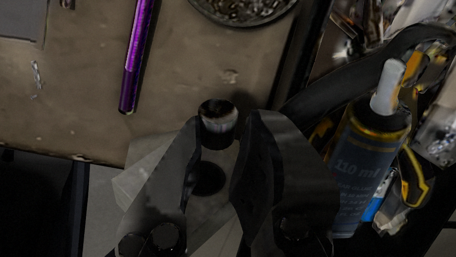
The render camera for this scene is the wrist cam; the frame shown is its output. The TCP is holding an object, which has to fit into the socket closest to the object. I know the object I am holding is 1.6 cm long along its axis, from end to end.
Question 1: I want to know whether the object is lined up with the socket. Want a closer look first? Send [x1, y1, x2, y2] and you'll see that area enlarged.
[130, 77, 310, 257]
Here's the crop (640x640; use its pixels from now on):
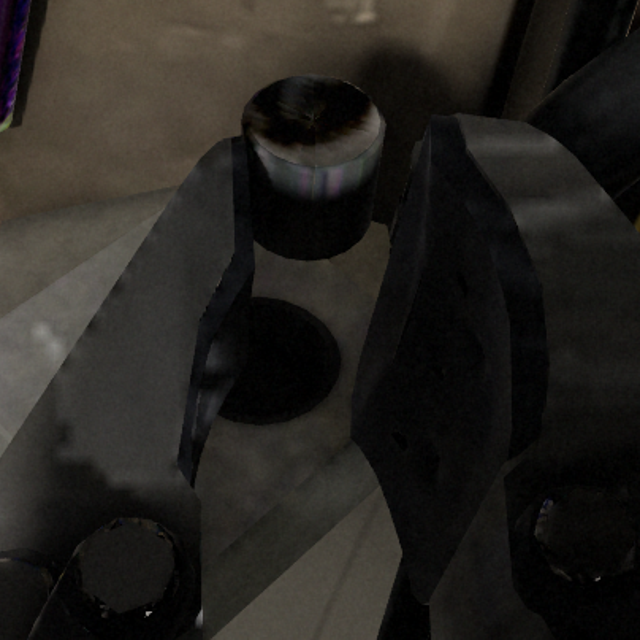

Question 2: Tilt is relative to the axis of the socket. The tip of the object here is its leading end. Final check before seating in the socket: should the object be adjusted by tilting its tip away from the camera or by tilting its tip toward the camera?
It should be adjusted by tilting its tip 4° toward the camera.

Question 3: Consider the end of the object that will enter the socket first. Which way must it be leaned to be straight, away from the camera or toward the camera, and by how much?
Toward the camera, 4°

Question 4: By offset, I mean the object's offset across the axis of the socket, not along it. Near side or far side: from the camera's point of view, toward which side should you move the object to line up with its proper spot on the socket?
Far side

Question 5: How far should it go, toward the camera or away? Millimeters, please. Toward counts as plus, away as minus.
-3.2 mm
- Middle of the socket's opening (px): (258, 358)
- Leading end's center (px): (305, 212)
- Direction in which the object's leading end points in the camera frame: [-0.09, 0.60, 0.79]
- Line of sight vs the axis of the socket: 34 degrees
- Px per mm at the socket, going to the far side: 6.5

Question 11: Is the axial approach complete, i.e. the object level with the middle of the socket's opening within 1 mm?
No
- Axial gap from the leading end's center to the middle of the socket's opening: 33.8 mm
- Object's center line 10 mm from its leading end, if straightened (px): (312, 151)
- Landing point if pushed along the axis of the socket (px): (286, 381)
